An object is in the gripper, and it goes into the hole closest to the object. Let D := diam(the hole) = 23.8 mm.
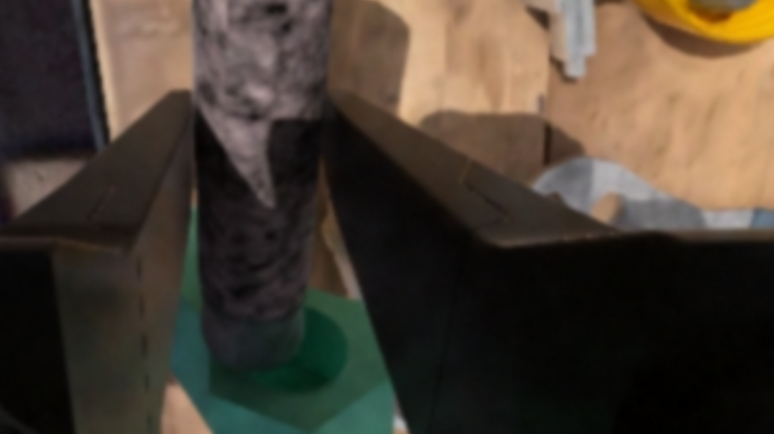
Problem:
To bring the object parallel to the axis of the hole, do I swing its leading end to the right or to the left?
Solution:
Right

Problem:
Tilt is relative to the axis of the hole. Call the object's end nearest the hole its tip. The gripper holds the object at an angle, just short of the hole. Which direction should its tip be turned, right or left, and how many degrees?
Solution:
Right, 5 degrees

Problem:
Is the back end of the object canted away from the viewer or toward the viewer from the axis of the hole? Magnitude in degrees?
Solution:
7 degrees toward

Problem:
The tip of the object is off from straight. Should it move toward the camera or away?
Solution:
toward

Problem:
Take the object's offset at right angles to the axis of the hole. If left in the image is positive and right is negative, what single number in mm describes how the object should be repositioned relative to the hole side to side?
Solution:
-8.4 mm

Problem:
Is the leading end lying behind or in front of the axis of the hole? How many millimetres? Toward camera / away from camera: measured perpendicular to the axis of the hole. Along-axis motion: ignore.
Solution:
2.9 mm behind

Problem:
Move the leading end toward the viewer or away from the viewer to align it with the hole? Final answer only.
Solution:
Toward

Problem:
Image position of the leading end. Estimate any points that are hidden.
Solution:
(251, 328)

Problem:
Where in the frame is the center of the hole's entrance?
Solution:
(292, 344)

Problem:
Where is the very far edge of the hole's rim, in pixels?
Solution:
(287, 304)

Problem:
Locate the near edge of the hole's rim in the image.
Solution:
(298, 392)

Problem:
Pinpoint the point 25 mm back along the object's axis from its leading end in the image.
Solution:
(253, 239)

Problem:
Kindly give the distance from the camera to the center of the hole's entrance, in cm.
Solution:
14.5 cm

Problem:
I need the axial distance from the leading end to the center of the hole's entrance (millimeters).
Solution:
2.3

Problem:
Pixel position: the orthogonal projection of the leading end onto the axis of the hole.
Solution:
(291, 336)

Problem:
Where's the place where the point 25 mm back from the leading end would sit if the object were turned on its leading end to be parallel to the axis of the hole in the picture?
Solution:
(242, 229)
